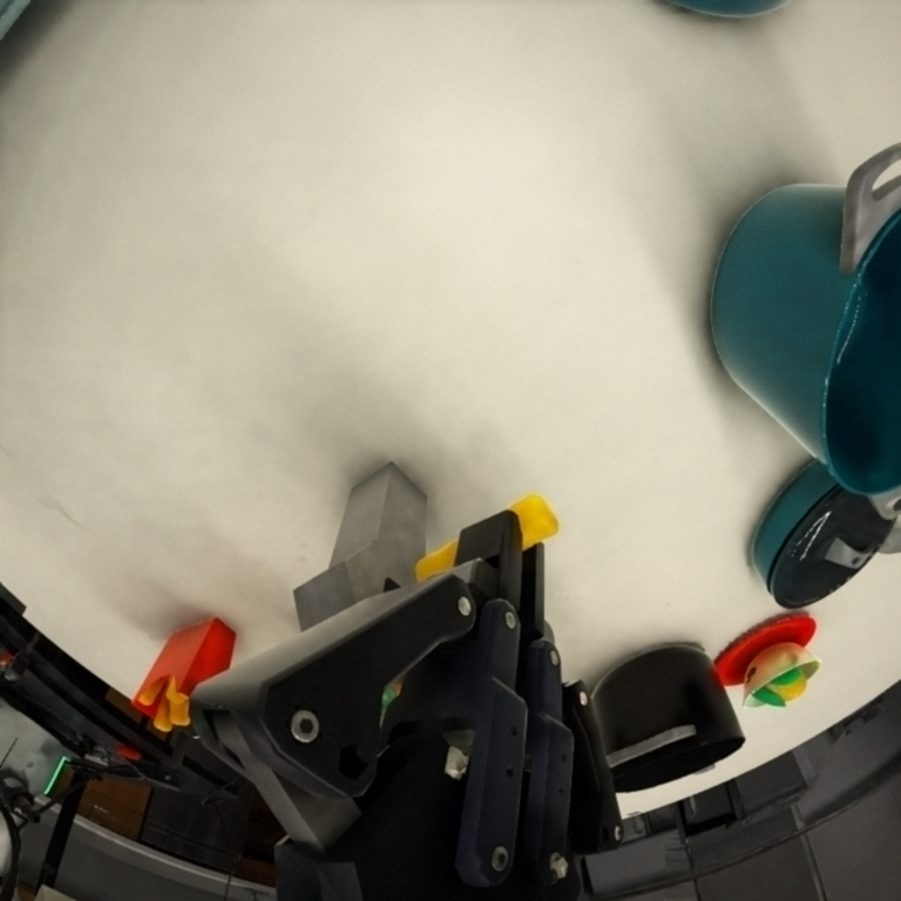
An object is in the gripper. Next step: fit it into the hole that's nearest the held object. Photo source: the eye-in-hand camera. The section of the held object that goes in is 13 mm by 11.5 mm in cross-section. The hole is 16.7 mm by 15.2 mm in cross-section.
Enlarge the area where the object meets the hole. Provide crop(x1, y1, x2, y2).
crop(350, 510, 500, 660)
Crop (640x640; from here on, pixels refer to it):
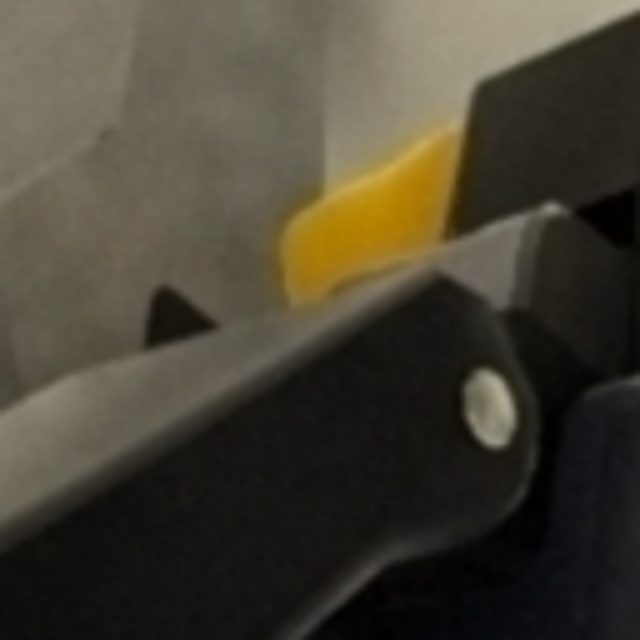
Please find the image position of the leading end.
(313, 307)
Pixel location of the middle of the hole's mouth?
(204, 395)
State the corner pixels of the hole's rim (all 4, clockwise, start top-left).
(150, 269), (270, 366), (260, 522), (130, 426)
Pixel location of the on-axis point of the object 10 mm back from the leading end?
(408, 255)
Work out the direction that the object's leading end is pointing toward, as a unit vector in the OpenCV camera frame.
[-0.79, 0.54, 0.29]
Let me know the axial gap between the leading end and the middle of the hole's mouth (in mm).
7 mm
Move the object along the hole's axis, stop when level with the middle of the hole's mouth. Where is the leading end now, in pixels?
(248, 341)
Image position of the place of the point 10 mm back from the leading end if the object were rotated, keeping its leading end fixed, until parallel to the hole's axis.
(408, 257)
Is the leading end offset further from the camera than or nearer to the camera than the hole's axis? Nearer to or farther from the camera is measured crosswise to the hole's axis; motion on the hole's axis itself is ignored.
Further
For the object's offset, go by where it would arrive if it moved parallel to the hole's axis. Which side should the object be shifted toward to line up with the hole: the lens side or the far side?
the lens side
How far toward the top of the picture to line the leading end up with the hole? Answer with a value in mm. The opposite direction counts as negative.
-2
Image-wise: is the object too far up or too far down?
Too far up
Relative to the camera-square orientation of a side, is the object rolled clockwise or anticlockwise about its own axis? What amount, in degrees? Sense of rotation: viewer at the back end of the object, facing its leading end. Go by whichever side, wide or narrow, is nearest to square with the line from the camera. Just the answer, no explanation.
Clockwise, 34°
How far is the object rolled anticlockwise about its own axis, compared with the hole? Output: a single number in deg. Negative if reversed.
17
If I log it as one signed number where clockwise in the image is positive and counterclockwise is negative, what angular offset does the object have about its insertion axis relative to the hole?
-17°
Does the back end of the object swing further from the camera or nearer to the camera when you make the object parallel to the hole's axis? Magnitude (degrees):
Nearer, 1°
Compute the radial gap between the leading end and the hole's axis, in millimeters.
10 mm
